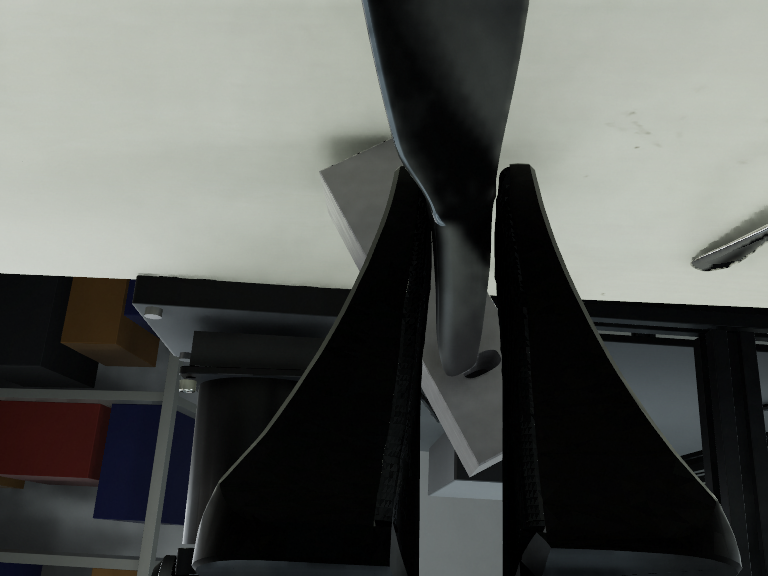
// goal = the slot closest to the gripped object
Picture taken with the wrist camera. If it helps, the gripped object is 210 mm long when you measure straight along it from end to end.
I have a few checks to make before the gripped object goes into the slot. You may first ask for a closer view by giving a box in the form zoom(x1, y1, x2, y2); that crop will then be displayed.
zoom(370, 310, 520, 460)
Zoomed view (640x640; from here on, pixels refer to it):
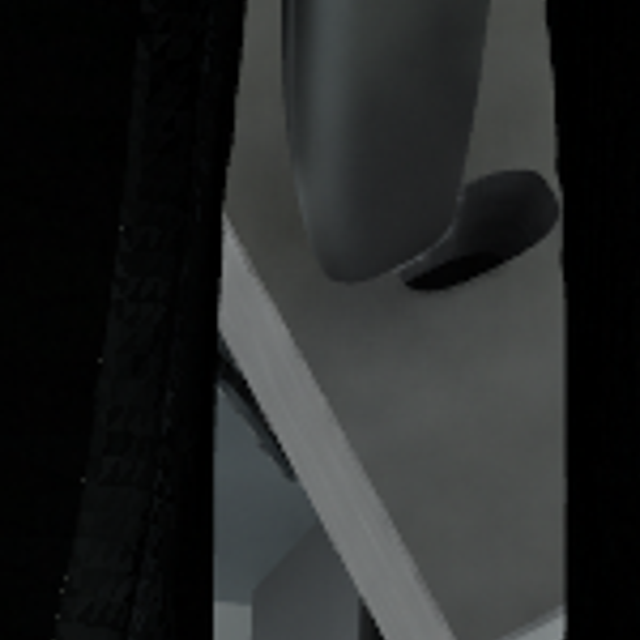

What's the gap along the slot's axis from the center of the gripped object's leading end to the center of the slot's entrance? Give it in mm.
Can't tell exactly from nearly end-on: roughly 0 to 19 mm. A side view would settle it.
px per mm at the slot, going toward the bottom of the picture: 14.2
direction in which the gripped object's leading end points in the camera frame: [0.09, 0.33, 0.94]
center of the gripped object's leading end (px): (383, 238)
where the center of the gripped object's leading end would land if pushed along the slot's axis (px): (378, 255)
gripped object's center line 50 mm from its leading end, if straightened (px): (448, 16)
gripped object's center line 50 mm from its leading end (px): (384, 16)

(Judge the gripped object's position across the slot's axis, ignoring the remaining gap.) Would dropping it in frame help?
No

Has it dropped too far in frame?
Yes
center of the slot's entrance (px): (473, 229)

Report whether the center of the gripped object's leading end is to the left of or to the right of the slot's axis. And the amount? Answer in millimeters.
left, 6.6 mm
